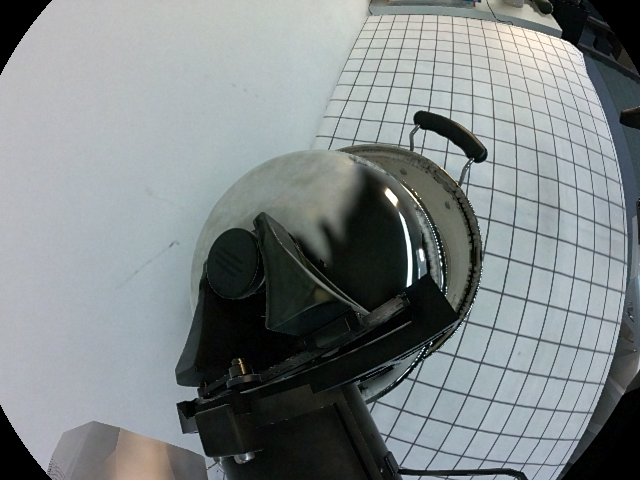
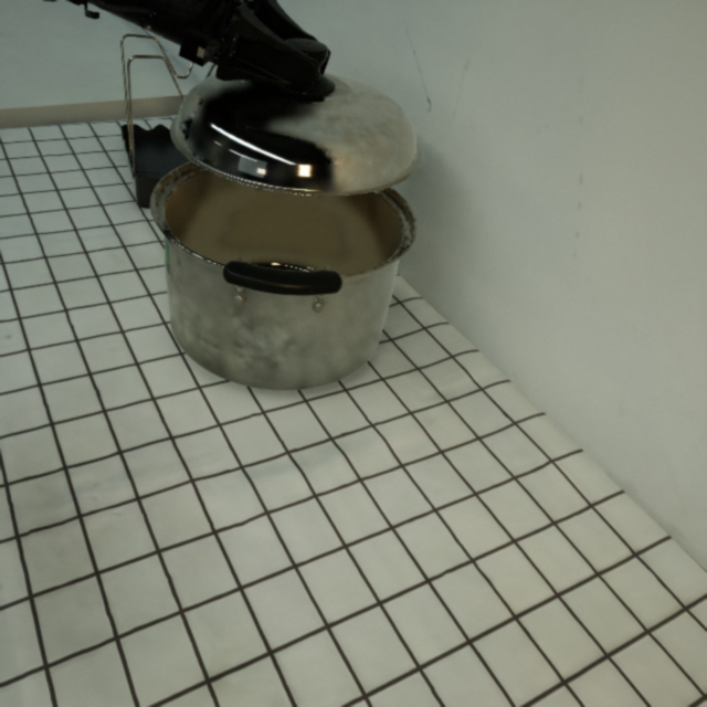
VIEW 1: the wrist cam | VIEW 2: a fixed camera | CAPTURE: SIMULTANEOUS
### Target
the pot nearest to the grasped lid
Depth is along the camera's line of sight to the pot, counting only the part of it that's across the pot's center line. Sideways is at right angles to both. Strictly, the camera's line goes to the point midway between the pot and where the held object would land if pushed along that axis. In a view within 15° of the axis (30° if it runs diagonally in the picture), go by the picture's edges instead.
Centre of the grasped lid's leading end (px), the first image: [297, 277]
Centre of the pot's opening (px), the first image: [355, 250]
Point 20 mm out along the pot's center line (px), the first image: [350, 245]
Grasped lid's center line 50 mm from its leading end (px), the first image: [259, 268]
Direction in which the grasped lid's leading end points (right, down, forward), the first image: [0.37, 0.24, 0.90]
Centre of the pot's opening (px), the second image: [287, 205]
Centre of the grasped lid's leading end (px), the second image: [298, 138]
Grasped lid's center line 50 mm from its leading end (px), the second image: [303, 79]
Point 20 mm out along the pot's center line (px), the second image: [289, 184]
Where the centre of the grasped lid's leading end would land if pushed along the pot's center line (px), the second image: [294, 183]
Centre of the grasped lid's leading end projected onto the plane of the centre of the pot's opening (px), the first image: [318, 282]
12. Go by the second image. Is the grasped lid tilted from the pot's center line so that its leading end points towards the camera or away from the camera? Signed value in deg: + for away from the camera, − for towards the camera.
0
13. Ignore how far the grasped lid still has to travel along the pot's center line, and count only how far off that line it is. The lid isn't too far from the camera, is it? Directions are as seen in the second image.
Yes, it is.
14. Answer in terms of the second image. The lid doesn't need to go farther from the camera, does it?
No, it doesn't.
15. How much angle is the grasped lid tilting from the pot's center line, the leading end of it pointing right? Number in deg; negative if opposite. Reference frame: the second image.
0
